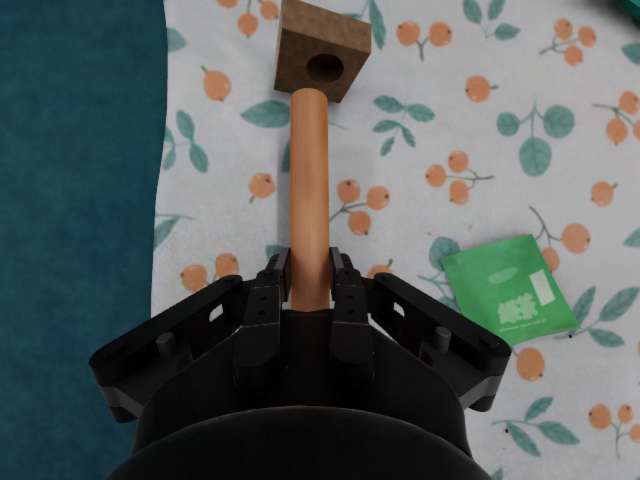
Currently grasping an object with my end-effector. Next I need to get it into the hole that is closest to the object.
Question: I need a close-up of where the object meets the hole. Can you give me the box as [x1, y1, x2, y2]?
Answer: [220, 0, 500, 280]
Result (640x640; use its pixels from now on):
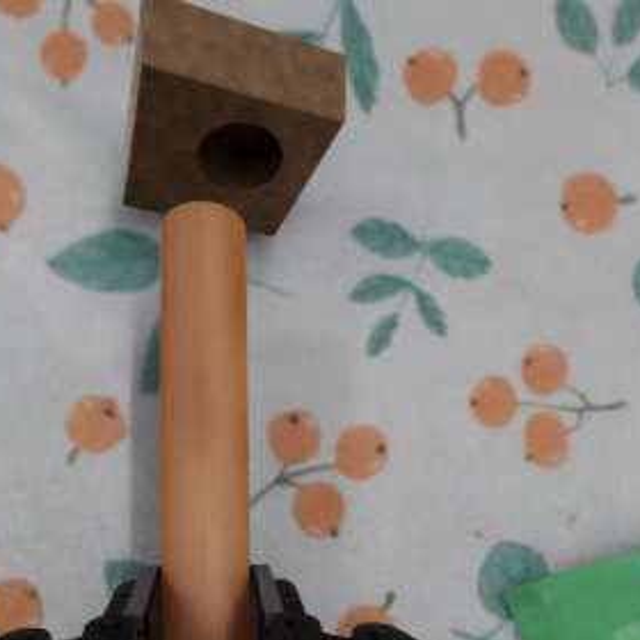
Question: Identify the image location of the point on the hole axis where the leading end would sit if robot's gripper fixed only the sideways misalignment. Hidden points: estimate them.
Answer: x=239, y=234
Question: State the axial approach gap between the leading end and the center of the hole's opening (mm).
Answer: 24.4 mm
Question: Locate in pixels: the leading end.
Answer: x=203, y=227
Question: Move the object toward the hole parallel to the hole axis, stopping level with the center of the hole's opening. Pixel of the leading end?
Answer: x=203, y=150
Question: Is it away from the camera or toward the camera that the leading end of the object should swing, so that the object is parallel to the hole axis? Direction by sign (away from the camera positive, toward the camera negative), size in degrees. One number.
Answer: 0
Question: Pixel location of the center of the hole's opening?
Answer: x=240, y=158
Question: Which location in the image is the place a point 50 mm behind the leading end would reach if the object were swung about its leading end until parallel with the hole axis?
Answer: x=202, y=386
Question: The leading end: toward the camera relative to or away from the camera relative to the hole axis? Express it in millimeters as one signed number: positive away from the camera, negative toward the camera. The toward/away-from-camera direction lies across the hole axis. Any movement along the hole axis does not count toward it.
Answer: -2.9
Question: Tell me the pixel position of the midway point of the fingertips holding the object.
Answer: x=206, y=601
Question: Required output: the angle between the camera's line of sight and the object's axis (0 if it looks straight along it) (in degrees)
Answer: 57°
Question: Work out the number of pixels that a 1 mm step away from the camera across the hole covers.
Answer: 2.5
